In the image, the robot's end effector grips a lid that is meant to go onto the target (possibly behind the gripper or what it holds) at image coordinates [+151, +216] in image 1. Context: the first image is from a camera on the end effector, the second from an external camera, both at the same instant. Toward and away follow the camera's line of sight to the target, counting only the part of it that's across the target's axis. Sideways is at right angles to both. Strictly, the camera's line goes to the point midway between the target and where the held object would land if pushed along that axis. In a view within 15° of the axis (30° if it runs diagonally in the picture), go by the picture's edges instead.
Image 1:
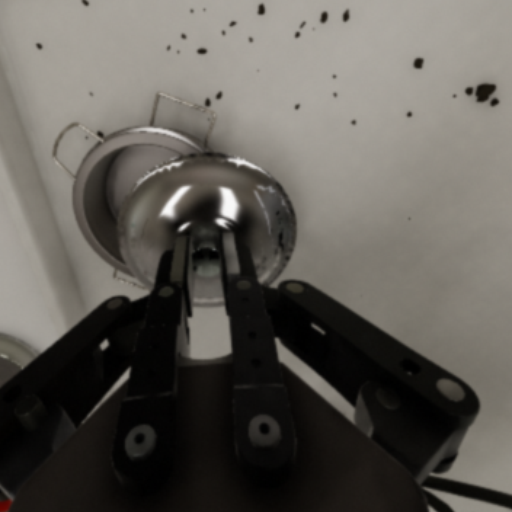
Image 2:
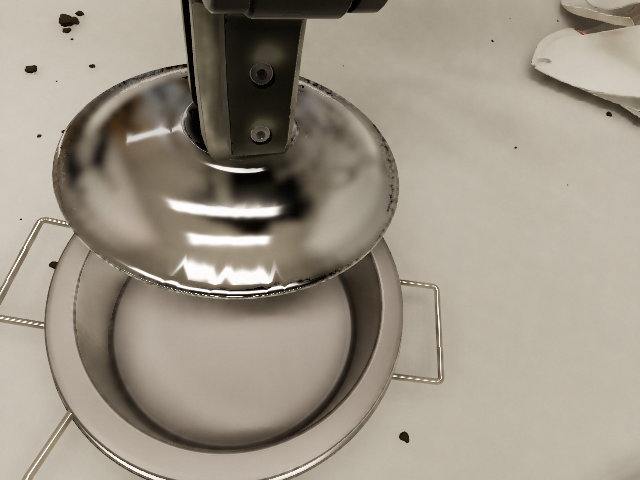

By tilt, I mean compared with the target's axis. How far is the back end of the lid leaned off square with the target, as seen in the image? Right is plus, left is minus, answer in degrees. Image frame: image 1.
8°
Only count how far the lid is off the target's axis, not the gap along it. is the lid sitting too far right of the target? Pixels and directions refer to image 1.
yes
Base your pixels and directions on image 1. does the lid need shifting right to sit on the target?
no
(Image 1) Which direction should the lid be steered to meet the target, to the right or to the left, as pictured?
It should be steered to the left.
